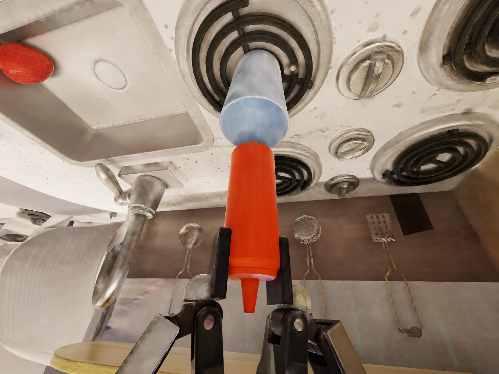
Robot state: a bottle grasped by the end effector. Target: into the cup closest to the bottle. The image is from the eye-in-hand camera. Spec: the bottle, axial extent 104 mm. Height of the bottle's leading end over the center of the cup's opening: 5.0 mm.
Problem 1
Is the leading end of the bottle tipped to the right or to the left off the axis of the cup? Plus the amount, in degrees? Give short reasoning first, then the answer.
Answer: Leading end at (252, 156)
50 mm back along its center line: (251, 215)
If it were straight, that would be at (249, 215)
The difference has a component of 1.5 px to the right
At about 1.54 px/mm, that's 1.5 / 1.54 = 1.0 mm
Its tail end leans asin(1.0 / 50) = 1° that way, so its leading end points to the left
Answer: Left, 1 degree
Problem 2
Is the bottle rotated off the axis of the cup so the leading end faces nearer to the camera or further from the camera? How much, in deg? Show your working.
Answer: Leading end at (252, 156)
50 mm back along its center line: (251, 215)
If it were straight, that would be at (249, 215)
The difference has a component of 0.3 px nearer to the camera
At about 0.64 px/mm, that's 0.3 / 0.64 = 0.5 mm
Its tail end leans asin(0.5 / 50) = 1° that way, so its leading end points further from the camera
Answer: Further, 1 degree
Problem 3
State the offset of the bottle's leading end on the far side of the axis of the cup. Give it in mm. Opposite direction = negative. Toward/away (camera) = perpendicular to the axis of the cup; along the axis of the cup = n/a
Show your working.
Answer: Leading end at (252, 156), cup at (253, 127)
Gap along the axis ≈ 5.0 mm
Pushed straight in, it lands at (253, 151)
Its miss has a component of 24.2 px further from the camera
Scale that way ≈ 0.98 px/mm
Offset = 24.2 / 0.98 = 24.7 mm
Answer: +24.7
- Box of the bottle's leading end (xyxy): [231, 141, 274, 169]
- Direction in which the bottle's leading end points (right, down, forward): [0.03, -0.84, 0.54]
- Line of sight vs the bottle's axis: 49 degrees
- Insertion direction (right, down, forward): [0.04, -0.85, 0.53]
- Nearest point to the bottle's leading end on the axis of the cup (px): (253, 132)
